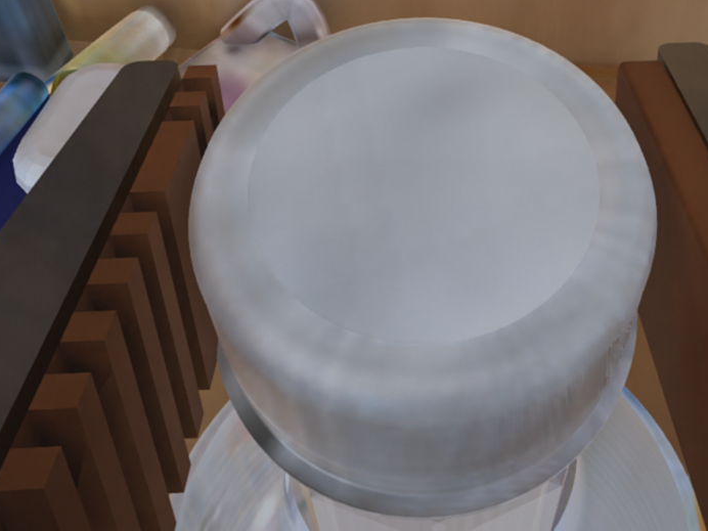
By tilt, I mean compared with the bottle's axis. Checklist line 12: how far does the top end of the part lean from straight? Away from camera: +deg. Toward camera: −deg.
-7°

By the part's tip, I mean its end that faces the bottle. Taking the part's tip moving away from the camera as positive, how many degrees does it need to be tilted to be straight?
-7°

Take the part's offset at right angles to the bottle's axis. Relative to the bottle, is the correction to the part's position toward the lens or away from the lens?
Toward the lens
